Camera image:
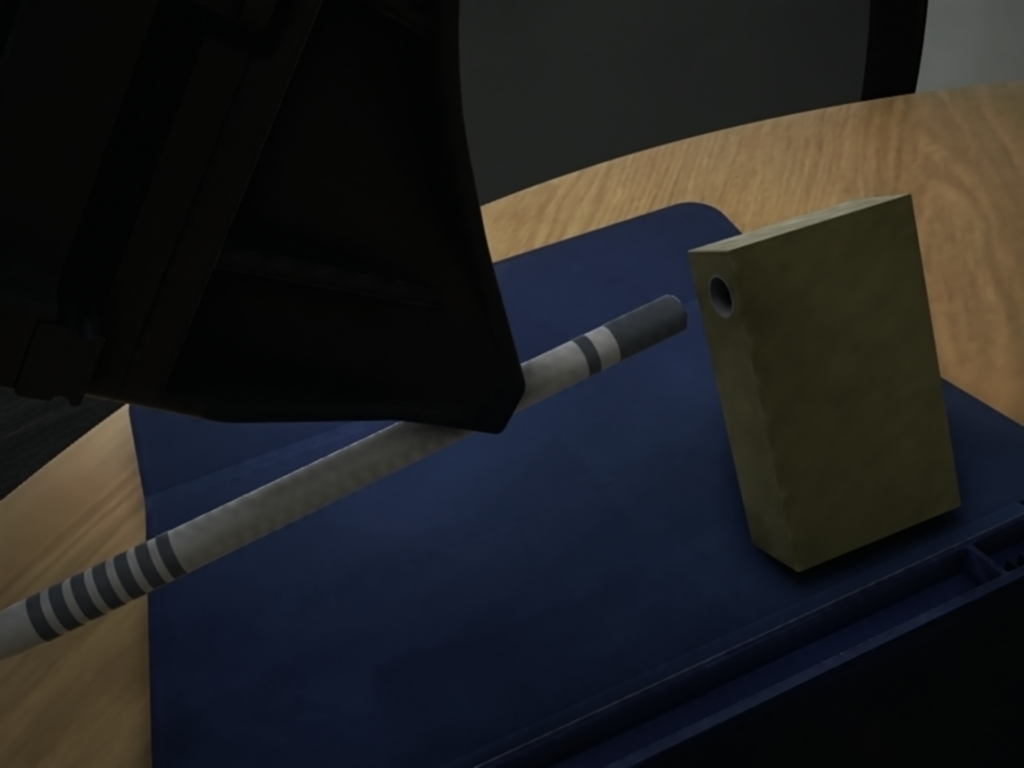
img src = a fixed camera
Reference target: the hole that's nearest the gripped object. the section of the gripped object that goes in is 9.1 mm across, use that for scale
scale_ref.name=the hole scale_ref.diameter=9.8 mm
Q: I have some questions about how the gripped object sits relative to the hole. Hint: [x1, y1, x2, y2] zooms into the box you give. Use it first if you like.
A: [540, 180, 810, 450]
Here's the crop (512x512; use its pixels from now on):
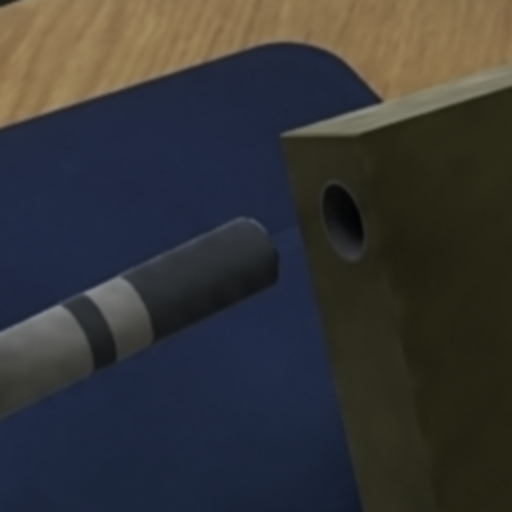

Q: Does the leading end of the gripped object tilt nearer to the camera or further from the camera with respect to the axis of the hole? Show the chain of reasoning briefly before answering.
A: If it were straight, the gripped object would be seen about 66° from end-on
It's seen about 64° from end-on
Its tail end leans 66 - 64 = 2° nearer to the camera, so its leading end points further from the camera
So: further

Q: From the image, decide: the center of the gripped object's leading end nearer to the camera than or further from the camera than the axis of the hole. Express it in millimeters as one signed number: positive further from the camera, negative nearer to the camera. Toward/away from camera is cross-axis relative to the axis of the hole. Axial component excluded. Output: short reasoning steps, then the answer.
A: Leading end at (260, 250), hole at (342, 221)
Gap along the axis ≈ 14.7 mm
Pushed straight in, it lands at (368, 215)
Its miss has a component of 26.3 px nearer to the camera
Scale that way ≈ 3.85 px/mm
Offset = 26.3 / 3.85 = 6.8 mm
So: -6.8

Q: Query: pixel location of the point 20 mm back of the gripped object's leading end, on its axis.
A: (118, 318)

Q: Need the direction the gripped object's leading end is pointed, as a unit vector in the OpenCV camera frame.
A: [0.88, -0.42, 0.24]

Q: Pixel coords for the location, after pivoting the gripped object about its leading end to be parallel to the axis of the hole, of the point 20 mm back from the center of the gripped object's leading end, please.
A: (107, 299)

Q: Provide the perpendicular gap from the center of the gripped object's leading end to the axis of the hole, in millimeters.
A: 6.8 mm
